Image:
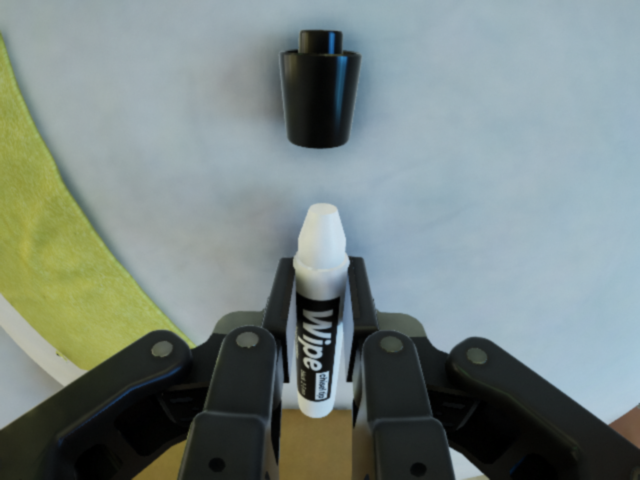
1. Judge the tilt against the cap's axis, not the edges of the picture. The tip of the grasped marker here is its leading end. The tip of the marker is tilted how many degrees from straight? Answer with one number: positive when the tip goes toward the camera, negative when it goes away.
-10°
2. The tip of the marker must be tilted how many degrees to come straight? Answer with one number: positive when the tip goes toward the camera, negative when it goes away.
+10°
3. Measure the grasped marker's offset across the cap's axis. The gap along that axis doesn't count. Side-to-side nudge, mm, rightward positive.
-2 mm
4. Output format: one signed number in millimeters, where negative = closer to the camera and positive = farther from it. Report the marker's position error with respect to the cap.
-3
